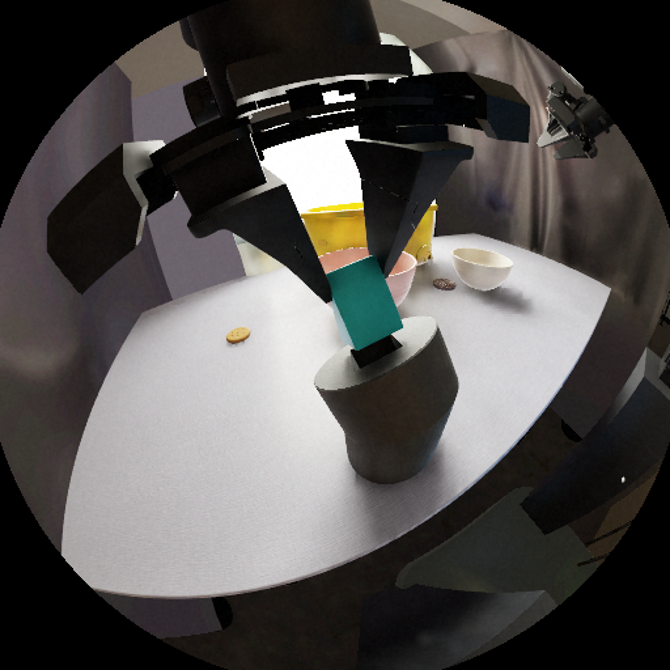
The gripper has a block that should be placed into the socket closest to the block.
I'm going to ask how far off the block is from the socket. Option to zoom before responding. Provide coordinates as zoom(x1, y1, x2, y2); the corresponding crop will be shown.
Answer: zoom(290, 250, 460, 420)
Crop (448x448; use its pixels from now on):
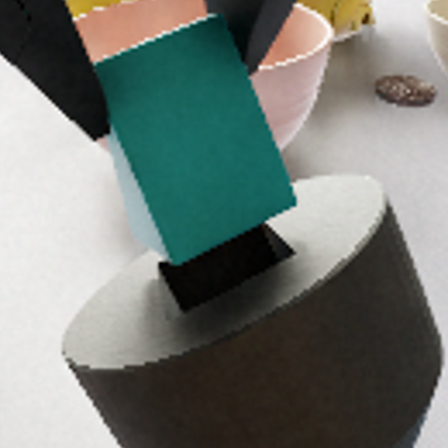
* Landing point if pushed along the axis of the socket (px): [224, 255]
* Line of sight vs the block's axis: 77.0 deg
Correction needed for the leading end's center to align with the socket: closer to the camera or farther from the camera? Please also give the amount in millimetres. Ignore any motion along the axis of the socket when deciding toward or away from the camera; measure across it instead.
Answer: Hard to tell from this view: somewhere between 8.0 mm closer and 4.0 mm farther. I'd look again from closer, or from another side.
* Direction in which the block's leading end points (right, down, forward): [0.40, 0.90, 0.17]
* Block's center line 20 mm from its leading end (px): [173, 141]
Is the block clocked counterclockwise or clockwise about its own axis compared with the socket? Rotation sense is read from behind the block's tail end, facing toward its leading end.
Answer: Counterclockwise
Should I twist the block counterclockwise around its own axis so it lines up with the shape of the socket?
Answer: No
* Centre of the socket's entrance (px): [216, 259]
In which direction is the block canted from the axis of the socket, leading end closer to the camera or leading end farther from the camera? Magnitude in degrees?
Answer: 1.5 deg closer
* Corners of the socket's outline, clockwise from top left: [155, 263], [254, 211], [297, 253], [166, 322]
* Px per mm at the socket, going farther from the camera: 1.3
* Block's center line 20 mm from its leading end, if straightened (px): [166, 145]
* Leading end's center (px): [208, 224]
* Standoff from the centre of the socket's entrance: 8.4 mm
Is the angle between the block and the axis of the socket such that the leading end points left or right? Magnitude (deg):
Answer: 4.6 deg left
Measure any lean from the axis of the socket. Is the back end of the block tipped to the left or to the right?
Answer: right
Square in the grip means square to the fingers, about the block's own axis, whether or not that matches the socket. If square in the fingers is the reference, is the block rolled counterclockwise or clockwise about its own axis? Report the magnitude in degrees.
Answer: 1.3 deg counterclockwise
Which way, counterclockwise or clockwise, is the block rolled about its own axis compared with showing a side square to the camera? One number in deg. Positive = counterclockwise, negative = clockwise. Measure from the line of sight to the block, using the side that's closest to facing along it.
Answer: 13.7
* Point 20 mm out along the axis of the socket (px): [176, 182]
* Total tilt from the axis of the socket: 4.9 deg
